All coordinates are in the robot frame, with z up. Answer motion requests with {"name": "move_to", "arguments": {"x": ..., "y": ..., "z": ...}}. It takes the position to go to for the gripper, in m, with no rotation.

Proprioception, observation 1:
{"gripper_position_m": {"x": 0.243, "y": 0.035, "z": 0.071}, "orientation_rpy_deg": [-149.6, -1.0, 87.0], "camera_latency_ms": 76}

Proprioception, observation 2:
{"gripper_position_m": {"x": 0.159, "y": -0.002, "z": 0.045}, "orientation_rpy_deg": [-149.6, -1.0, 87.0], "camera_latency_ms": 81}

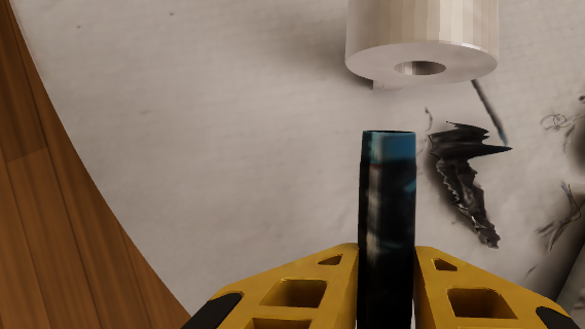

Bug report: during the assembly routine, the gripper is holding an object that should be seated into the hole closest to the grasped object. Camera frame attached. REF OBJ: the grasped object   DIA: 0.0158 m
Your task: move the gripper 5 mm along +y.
{"name": "move_to", "arguments": {"x": 0.159, "y": 0.003, "z": 0.045}}
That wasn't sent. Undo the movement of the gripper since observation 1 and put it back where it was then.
{"name": "move_to", "arguments": {"x": 0.243, "y": 0.035, "z": 0.071}}
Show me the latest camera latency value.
81 ms
